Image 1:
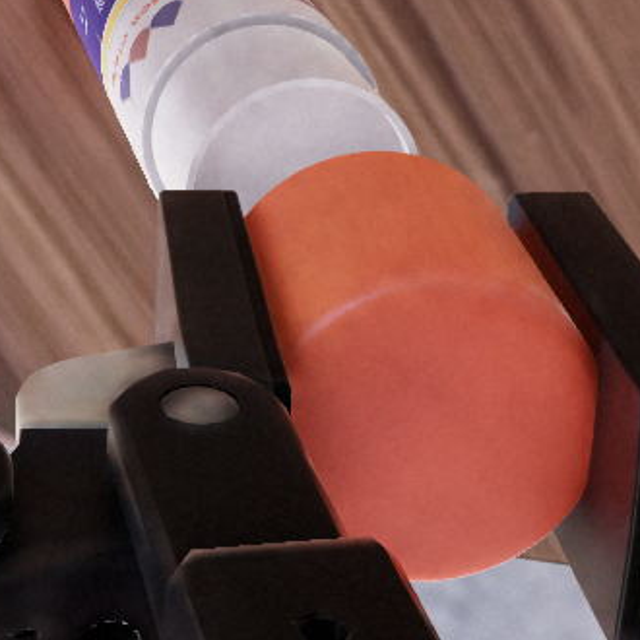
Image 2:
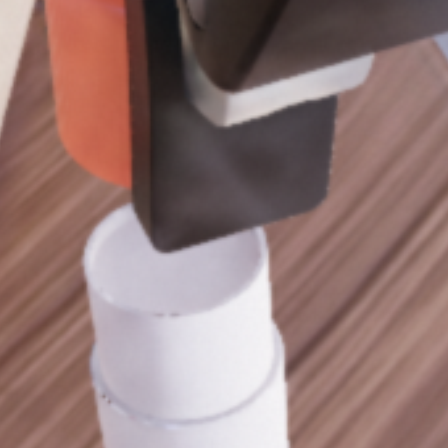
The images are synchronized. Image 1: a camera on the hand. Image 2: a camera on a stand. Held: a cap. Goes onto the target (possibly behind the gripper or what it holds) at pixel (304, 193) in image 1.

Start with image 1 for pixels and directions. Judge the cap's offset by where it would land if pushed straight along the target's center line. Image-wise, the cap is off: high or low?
Low
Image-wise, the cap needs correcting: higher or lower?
Higher
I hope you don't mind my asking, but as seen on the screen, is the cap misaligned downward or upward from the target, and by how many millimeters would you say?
Downward, 1.4 mm
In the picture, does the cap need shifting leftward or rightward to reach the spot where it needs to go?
It needs shifting leftward.
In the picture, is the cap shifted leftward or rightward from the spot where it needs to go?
It's shifted rightward.
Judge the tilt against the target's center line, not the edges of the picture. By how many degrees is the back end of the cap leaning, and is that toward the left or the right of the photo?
4°, toward the left.
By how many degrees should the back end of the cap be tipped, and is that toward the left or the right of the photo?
4°, toward the right.
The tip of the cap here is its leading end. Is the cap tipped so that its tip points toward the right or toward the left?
Its tip points toward the right.
